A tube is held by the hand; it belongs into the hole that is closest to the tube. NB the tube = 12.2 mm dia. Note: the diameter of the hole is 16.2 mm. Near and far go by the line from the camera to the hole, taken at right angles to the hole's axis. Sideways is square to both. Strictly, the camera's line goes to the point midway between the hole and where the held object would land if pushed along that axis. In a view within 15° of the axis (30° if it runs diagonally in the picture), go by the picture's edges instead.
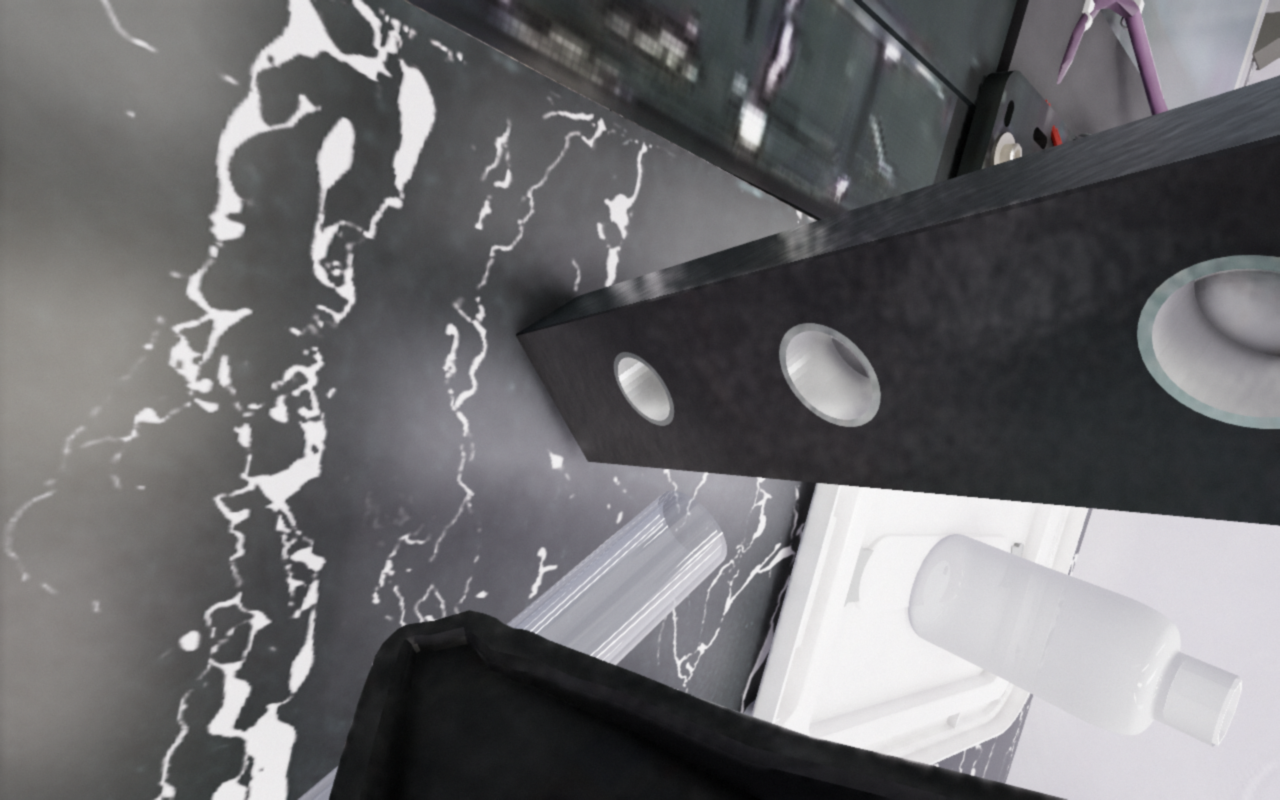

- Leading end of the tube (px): (691, 528)
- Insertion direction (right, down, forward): [0.71, -0.52, 0.46]
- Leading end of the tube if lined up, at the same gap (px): (676, 505)
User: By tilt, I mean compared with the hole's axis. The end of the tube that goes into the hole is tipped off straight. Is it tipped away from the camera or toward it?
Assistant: away
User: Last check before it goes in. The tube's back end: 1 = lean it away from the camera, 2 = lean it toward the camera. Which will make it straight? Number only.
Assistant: 1
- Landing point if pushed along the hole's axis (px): (840, 396)
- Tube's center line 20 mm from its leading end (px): (585, 623)
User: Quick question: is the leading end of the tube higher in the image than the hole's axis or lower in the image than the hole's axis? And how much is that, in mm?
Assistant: Lower, 3.7 mm
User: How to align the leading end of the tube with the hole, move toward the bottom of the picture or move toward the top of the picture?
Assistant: Up
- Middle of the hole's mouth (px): (827, 376)
